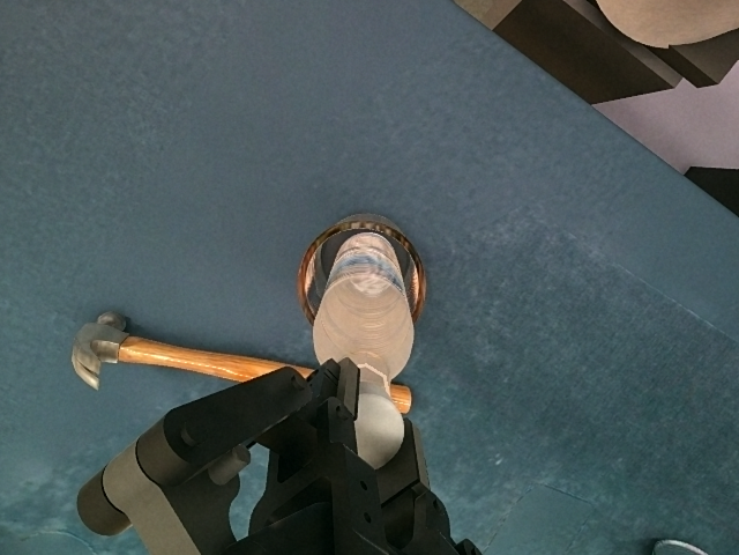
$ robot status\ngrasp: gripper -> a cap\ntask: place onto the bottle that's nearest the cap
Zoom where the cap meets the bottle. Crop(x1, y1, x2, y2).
crop(280, 330, 420, 470)
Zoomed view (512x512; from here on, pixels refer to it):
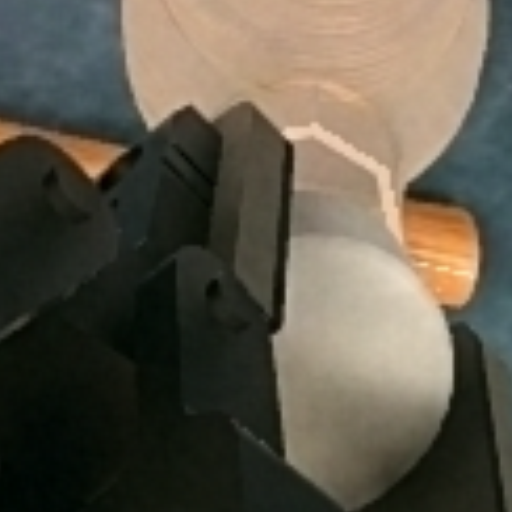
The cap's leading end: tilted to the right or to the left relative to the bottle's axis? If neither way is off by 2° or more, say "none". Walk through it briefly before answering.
Leading end at (286, 326)
10 mm back along its center line: (302, 367)
If it were straight, that would be at (283, 379)
The difference has a component of 18.4 px to the right
At about 9.74 px/mm, that's 18.4 / 9.74 = 1.9 mm
Its tail end leans asin(1.9 / 10) = 11° that way, so its leading end points to the left
=> Left
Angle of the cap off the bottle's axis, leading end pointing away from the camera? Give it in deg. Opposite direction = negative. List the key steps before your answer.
Leading end at (286, 326)
10 mm back along its center line: (302, 367)
If it were straight, that would be at (283, 379)
The difference has a component of 12.1 px nearer to the camera
At about 8.66 px/mm, that's 12.1 / 8.66 = 1.4 mm
Its tail end leans asin(1.4 / 10) = 8° that way, so its leading end points further from the camera
=> 8
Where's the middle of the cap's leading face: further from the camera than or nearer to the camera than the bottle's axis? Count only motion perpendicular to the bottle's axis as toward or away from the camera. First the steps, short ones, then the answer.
Leading end at (286, 326), bottle at (294, 225)
Gap along the axis ≈ 10.1 mm
Pushed straight on, it lands at (289, 277)
Its miss has a component of 52.9 px further from the camera
Scale that way ≈ 8.01 px/mm
Offset = 52.9 / 8.01 = 6.6 mm
=> Further
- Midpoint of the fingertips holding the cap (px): (307, 313)
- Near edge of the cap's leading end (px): (291, 189)
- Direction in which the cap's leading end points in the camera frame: [-0.19, -0.13, 0.97]
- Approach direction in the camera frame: [0.01, -0.26, 0.97]
